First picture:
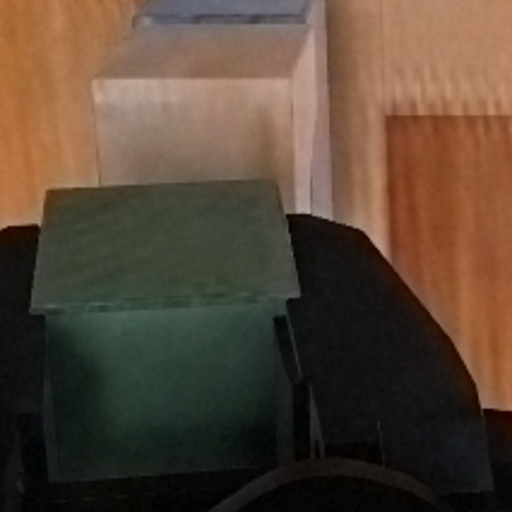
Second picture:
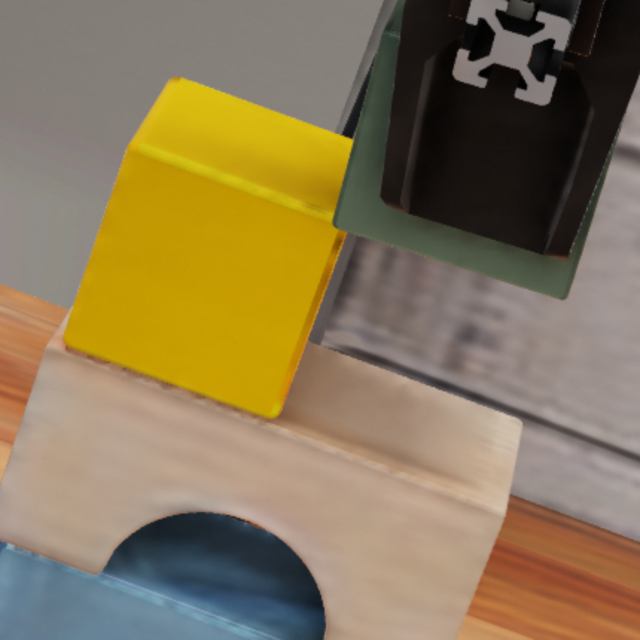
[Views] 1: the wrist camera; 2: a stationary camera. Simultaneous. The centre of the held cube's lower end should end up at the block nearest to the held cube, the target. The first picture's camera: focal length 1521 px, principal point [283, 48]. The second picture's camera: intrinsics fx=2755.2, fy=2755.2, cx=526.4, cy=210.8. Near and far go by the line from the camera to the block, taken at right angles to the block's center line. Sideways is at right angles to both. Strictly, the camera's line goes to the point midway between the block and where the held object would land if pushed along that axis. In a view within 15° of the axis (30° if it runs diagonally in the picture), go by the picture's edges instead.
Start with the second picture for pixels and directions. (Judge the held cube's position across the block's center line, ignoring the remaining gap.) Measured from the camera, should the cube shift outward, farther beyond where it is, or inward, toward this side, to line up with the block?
Outward

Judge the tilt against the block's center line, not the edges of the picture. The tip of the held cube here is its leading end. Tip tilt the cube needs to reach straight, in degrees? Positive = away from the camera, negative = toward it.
-12.8°

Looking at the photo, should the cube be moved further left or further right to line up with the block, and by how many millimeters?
Further right, 2.0 mm

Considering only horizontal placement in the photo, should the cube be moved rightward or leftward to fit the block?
It should be moved rightward.

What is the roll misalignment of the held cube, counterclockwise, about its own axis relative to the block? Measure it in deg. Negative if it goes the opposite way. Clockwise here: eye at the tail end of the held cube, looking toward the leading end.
-2.1

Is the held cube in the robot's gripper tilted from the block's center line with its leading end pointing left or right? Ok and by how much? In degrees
4.3° right
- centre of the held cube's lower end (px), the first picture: [167, 289]
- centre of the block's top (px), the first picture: [195, 182]
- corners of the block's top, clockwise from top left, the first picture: [87, 78], [291, 77], [300, 284], [104, 281]
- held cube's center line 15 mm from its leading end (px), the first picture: [169, 354]
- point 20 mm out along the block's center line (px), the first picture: [166, 237]
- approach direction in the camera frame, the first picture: [0.14, -0.28, 0.95]
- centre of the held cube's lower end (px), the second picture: [470, 208]
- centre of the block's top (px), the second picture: [404, 421]
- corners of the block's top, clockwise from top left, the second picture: [306, 336], [526, 419], [509, 511], [271, 423]
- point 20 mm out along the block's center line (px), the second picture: [456, 286]
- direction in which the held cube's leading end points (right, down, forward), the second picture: [-0.25, 0.81, 0.53]
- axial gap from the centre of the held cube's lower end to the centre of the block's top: 31.4 mm
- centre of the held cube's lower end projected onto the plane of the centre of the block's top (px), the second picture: [386, 422]
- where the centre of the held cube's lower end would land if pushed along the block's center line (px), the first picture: [212, 195]

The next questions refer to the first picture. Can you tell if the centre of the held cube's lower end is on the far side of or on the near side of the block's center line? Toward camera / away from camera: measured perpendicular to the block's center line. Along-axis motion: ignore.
far side

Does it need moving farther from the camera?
No.
